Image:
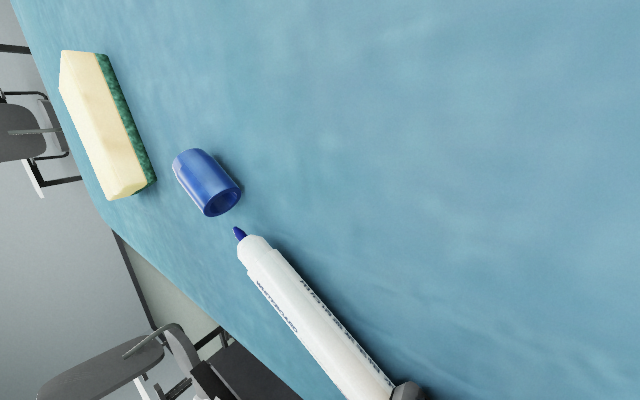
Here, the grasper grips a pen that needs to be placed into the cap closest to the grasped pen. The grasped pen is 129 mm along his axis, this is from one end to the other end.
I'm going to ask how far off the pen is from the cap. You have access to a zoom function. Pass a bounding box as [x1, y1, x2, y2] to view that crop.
[180, 170, 290, 280]
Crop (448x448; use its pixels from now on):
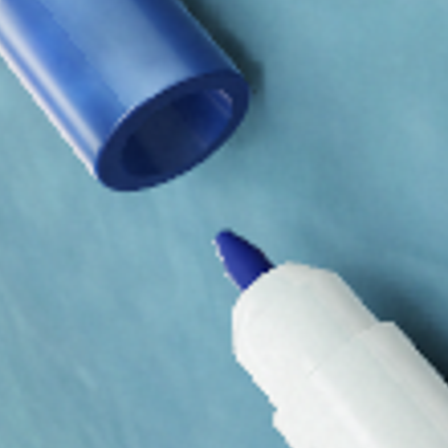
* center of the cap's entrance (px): [178, 134]
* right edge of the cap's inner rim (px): [230, 98]
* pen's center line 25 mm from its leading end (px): [364, 407]
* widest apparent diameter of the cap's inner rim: 128 px
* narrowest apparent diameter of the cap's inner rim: 59 px
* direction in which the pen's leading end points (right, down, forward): [-0.68, -0.69, 0.25]
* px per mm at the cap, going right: 9.3
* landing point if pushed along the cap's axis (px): [159, 157]
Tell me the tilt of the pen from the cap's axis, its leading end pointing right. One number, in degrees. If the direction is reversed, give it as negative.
-1
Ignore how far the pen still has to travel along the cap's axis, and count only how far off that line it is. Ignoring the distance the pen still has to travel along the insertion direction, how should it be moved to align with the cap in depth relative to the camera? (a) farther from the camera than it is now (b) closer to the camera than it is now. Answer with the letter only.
b
